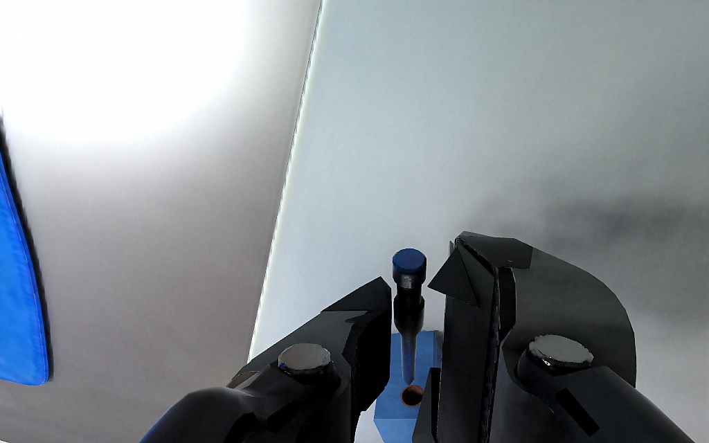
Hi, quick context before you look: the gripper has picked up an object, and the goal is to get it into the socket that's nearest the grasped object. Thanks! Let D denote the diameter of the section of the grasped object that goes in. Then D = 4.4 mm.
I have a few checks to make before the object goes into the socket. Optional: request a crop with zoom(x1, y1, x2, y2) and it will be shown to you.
zoom(330, 300, 450, 420)
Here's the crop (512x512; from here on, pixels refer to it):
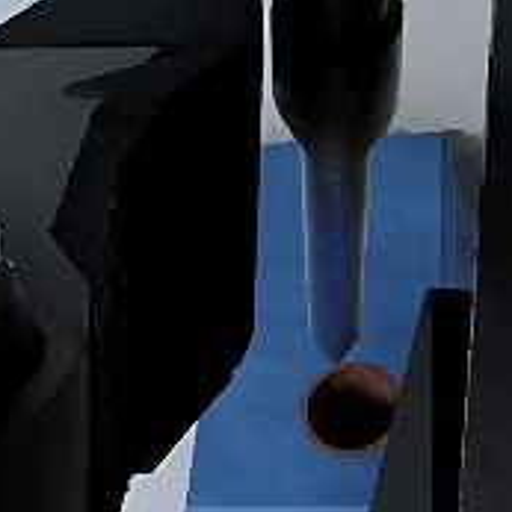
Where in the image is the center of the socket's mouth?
[351, 408]
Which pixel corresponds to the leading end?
[334, 353]
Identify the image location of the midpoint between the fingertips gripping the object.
[338, 56]
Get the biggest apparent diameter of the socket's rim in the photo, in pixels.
91 px
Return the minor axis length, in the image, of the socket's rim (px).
81 px
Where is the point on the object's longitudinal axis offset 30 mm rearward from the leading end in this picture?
[335, 110]
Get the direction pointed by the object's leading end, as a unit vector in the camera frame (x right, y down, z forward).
[0.08, 0.78, 0.62]
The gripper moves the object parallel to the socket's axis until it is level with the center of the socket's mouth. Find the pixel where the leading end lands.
[354, 408]
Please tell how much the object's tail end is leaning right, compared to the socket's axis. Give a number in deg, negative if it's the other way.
10.7
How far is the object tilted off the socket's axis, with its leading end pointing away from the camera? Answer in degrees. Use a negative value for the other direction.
8.8
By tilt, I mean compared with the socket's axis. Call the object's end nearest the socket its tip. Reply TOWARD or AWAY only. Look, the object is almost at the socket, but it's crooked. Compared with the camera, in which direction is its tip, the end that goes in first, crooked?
AWAY
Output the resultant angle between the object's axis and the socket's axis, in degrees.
13.8°
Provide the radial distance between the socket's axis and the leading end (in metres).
0.0003 m
